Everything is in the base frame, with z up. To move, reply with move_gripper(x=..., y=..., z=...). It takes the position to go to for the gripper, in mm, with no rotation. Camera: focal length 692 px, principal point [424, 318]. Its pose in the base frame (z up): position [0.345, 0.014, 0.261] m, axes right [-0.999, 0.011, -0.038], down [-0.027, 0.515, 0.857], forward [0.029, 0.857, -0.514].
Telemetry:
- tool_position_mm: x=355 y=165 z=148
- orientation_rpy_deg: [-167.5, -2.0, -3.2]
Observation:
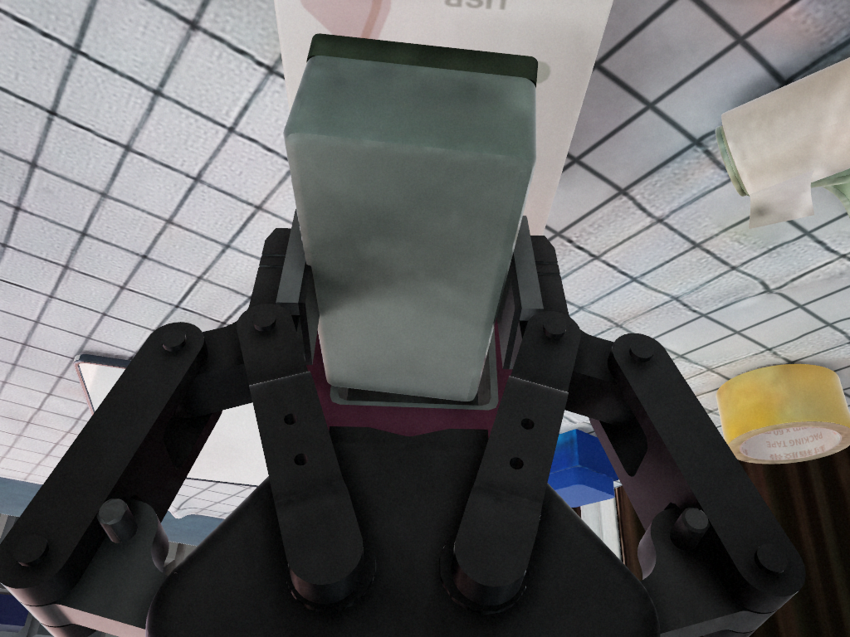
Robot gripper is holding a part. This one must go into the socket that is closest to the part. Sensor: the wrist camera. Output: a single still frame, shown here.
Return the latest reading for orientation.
[-167.5, -2.0, -3.2]

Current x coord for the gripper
355

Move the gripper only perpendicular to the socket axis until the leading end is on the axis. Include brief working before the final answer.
Now at x=355 y=165 z=148
Move by x=-3 y=0 z=1
x: 355 - 3 = 352
y: 165 + 0 = 165
z: 148 + 1 = 149
Final answer: move_gripper(x=352, y=165, z=149)
